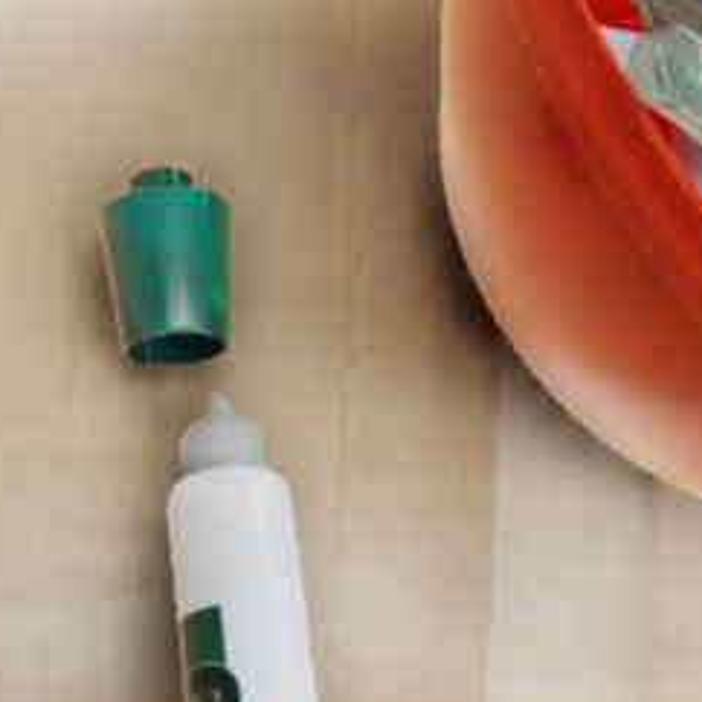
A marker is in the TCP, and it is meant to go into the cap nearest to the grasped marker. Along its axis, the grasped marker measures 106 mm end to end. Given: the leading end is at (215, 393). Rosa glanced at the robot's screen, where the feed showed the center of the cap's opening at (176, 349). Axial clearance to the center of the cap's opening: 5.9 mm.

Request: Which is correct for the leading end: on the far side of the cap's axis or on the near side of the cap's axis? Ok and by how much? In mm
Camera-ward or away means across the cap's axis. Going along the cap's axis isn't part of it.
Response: 4.0 mm to the far side
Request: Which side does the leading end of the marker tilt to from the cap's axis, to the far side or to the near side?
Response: far side
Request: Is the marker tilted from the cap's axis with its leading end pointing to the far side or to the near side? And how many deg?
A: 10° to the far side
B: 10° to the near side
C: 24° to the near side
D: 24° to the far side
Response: A
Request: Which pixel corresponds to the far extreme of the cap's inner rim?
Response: (178, 363)
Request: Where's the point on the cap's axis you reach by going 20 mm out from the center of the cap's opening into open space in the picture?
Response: (187, 483)
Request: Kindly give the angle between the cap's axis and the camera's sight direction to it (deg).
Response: 72
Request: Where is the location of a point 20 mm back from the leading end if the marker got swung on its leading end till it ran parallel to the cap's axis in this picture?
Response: (225, 526)
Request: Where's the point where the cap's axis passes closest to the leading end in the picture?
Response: (179, 387)
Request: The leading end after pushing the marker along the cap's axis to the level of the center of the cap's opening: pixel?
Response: (211, 355)
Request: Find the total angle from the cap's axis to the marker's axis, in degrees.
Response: 10
